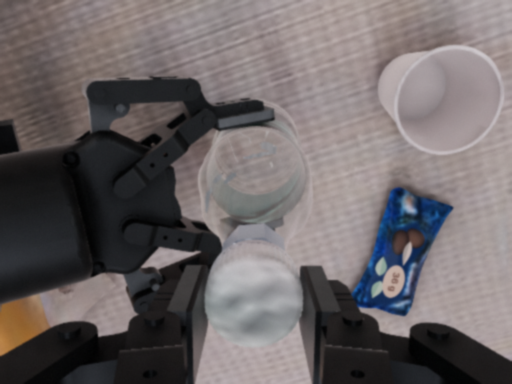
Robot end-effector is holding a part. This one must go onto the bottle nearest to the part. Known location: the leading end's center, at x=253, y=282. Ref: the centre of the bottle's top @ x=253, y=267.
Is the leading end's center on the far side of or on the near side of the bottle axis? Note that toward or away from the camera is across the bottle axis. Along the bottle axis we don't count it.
Near side
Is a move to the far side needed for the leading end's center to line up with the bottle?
Yes
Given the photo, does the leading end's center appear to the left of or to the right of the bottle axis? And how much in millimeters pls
0.2 mm right
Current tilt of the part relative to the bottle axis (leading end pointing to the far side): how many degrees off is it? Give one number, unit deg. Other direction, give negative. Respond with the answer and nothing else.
8.3
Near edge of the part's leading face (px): x=255, y=239
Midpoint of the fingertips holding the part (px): x=253, y=301
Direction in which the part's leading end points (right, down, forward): [0.00, -0.19, 0.98]
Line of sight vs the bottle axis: 28.6°
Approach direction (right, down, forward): [0.01, -0.33, 0.94]
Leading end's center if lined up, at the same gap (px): x=253, y=288
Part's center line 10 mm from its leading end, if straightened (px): x=253, y=298
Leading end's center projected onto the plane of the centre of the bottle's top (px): x=254, y=262
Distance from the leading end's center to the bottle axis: 2.2 mm
